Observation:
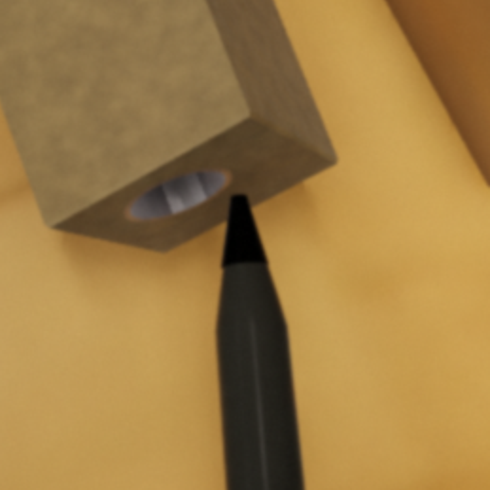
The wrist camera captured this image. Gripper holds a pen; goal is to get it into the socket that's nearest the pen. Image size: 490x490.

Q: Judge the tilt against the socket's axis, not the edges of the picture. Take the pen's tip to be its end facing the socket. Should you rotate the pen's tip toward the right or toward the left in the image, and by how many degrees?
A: Toward the left, 16°

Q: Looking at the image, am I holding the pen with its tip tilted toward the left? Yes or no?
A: No

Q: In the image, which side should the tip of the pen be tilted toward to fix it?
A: Left

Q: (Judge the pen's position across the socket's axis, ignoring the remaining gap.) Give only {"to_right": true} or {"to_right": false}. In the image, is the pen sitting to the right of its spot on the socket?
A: {"to_right": true}

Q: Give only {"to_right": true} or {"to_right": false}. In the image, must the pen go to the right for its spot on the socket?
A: {"to_right": false}

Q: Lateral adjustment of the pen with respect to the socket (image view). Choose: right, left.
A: Left

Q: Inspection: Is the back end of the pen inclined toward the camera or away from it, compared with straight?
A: The back end is inclined 4° away from the camera.

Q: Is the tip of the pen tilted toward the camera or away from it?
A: toward

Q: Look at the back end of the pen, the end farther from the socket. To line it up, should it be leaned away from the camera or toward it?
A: Toward it
